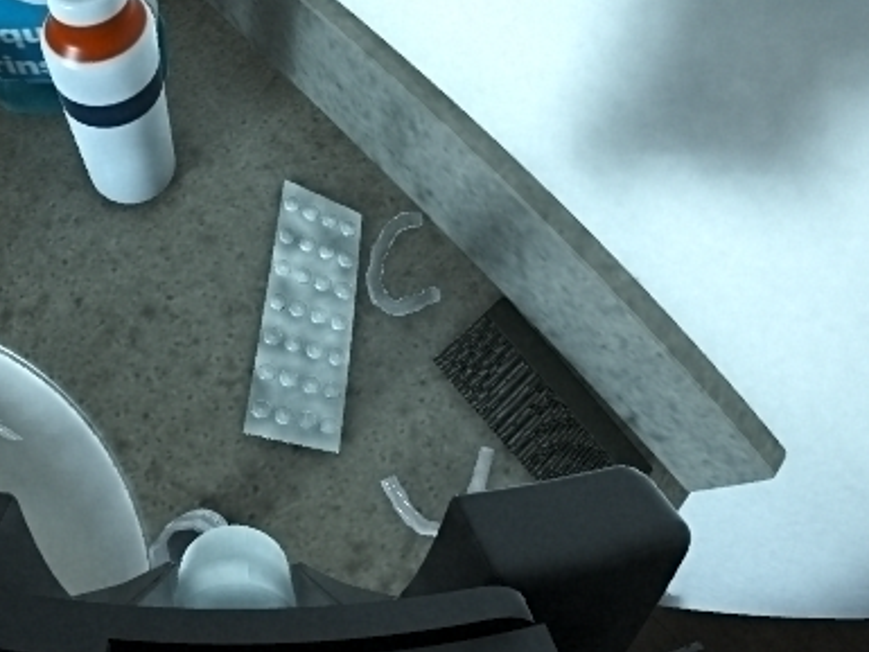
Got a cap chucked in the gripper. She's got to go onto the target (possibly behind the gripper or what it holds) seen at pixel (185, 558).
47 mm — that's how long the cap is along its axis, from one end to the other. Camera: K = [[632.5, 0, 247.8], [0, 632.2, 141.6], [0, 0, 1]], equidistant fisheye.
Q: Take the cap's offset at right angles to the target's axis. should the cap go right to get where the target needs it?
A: no

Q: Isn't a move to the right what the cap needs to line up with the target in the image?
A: No

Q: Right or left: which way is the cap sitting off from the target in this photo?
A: right

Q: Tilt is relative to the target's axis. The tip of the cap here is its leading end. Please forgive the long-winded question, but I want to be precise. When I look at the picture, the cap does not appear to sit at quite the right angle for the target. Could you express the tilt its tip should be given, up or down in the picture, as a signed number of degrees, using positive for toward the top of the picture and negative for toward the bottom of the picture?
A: -15°

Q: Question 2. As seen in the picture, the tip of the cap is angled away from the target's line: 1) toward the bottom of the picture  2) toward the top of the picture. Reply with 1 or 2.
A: 2

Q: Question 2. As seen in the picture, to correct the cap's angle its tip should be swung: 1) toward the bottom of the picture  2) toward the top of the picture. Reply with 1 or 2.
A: 1
